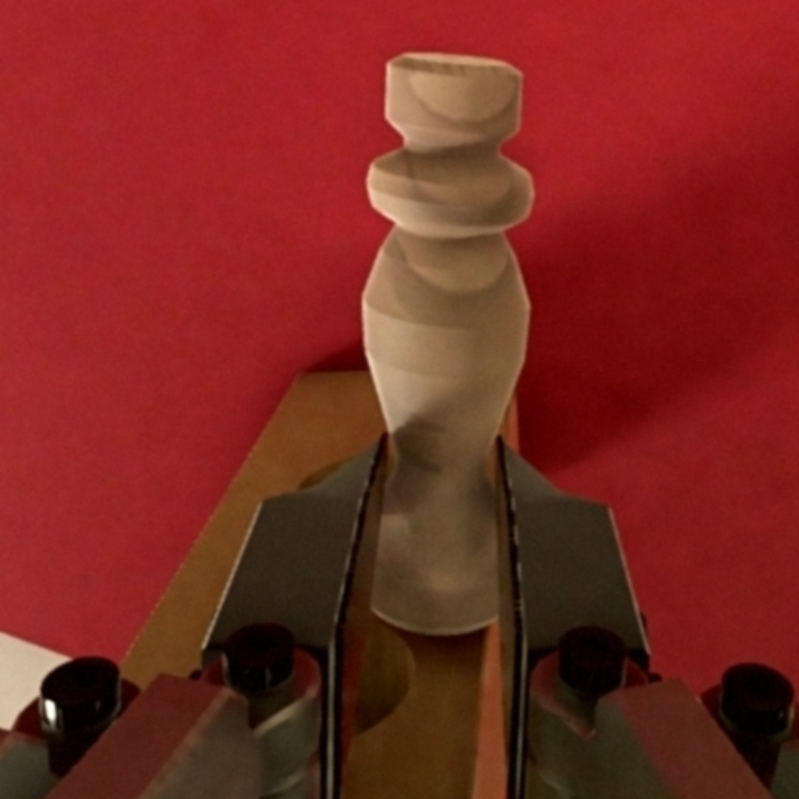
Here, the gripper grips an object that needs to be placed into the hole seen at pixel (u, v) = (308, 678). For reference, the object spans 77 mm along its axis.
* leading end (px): (435, 594)
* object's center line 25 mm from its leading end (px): (449, 433)
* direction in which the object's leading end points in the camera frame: [-0.09, 0.98, 0.19]
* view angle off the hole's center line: 54°
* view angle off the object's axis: 56°
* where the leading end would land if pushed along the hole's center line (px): (438, 633)

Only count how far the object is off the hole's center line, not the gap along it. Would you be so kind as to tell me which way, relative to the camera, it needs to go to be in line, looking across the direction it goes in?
Toward the camera

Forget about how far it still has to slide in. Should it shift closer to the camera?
Yes

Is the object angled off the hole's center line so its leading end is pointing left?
yes

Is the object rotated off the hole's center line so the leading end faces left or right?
left

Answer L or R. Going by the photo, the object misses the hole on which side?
R

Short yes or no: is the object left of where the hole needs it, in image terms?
No
